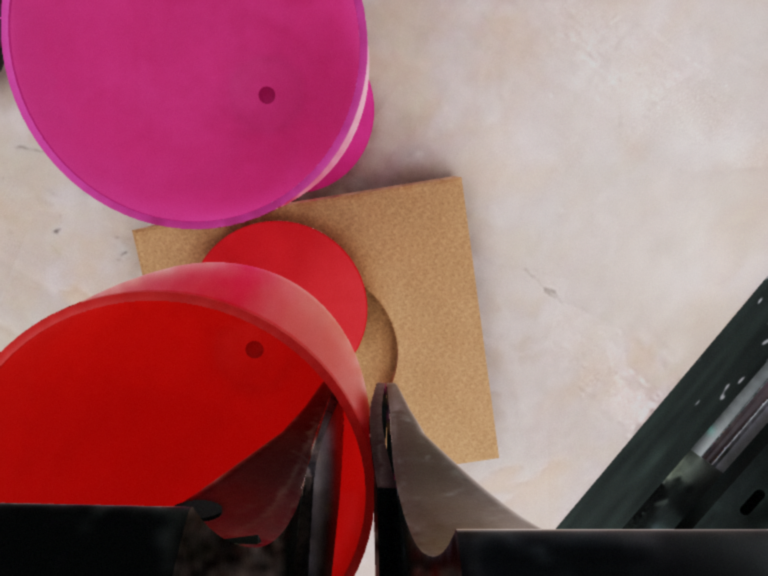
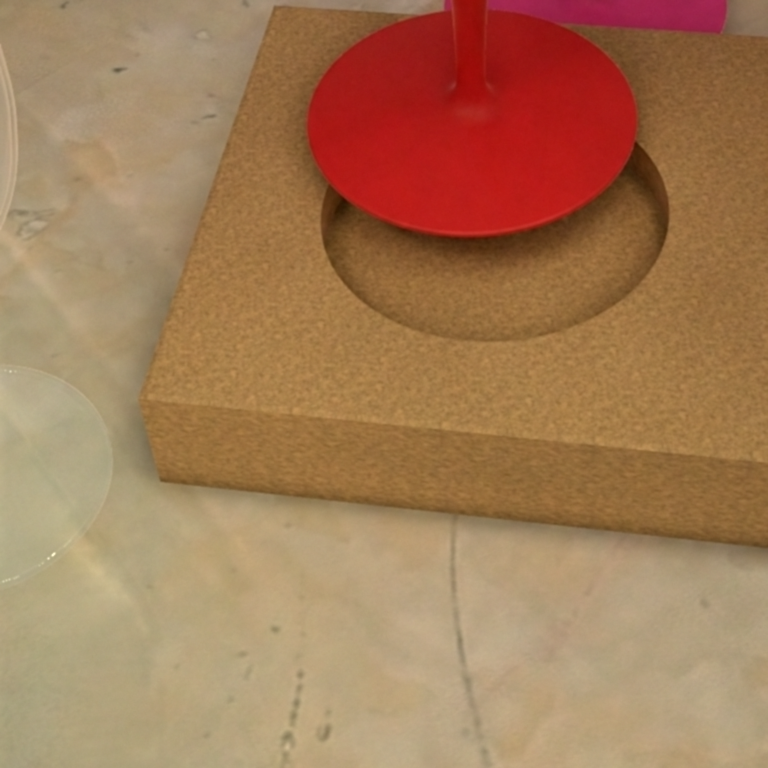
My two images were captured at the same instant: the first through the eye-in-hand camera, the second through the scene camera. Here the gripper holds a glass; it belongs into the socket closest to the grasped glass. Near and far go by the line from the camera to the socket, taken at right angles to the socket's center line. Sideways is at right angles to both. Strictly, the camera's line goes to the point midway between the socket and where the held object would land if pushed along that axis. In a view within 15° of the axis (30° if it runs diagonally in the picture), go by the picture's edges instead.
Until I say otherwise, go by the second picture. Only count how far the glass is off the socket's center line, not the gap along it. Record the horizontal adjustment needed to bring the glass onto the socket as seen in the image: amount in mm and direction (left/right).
4.3 mm right
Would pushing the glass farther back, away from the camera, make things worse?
Yes
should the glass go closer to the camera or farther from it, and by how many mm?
closer to the camera, 25.9 mm
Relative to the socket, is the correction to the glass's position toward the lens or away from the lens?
Toward the lens
